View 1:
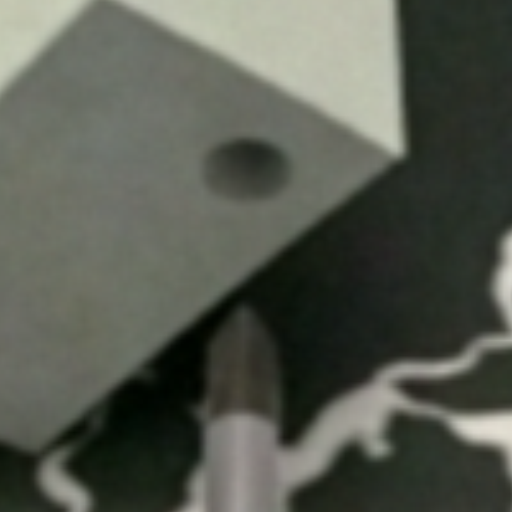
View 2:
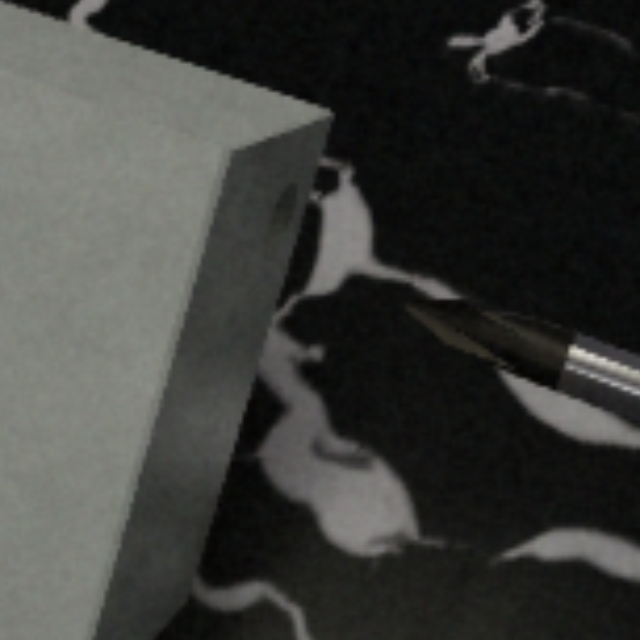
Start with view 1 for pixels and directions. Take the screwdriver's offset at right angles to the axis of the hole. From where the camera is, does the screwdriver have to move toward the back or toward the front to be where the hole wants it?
front

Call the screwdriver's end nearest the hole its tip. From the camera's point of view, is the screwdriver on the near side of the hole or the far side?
The far side.

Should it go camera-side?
Yes.
